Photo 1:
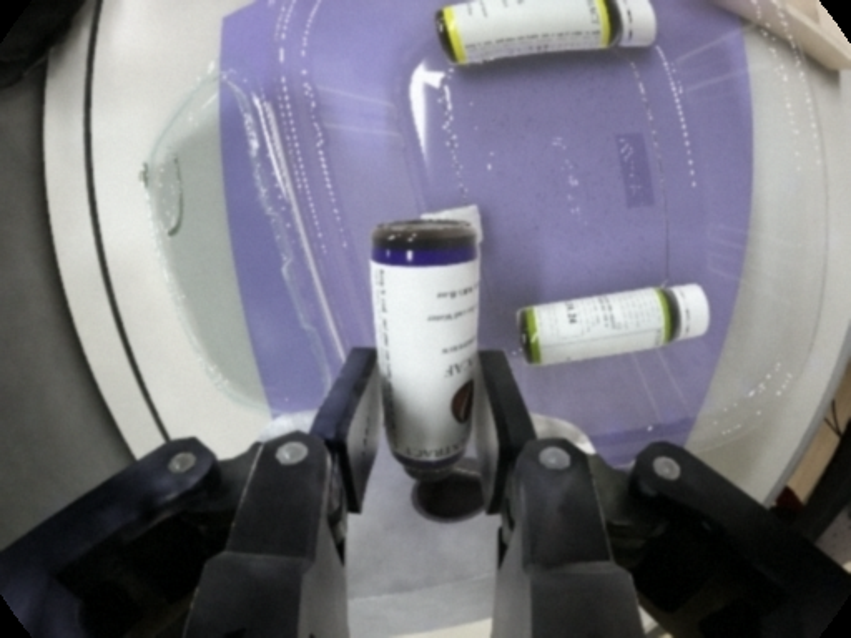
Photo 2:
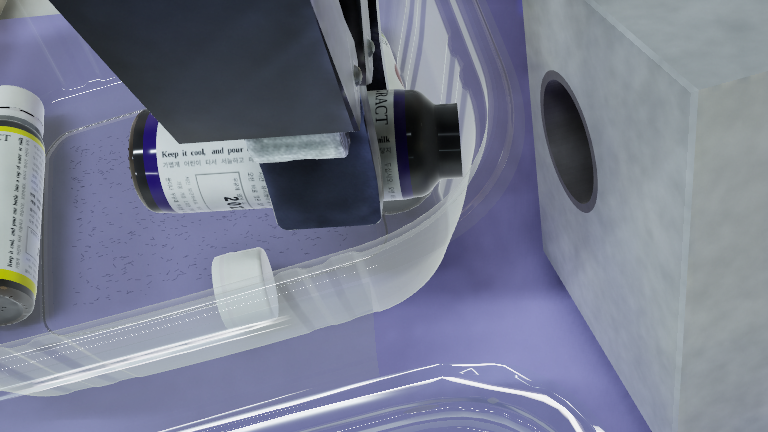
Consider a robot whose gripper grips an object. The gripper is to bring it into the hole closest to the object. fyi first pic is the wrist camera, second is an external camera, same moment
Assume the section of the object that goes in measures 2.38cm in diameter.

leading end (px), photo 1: (429, 463)
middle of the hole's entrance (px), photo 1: (455, 487)
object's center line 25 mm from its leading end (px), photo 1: (427, 397)
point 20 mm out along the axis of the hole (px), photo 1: (442, 449)
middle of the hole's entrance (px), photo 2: (567, 142)
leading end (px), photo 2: (460, 140)
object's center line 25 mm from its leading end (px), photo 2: (345, 148)
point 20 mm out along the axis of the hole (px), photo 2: (483, 165)
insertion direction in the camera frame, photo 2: [0.96, -0.27, 0.05]
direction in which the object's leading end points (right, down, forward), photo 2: [0.99, -0.06, -0.08]
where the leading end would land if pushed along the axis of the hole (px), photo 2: (572, 109)
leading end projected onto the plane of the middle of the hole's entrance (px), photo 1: (447, 512)
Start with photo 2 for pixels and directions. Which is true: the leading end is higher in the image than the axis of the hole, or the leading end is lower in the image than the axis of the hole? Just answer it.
higher
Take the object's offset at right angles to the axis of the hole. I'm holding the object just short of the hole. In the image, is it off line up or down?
up
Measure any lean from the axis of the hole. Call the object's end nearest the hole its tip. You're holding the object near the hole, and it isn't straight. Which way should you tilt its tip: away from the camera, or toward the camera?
away
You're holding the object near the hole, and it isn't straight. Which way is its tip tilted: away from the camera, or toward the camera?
toward
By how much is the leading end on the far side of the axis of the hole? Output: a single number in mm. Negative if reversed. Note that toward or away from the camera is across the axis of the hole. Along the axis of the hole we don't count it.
-9.9
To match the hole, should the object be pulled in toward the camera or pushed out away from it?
Pushed out
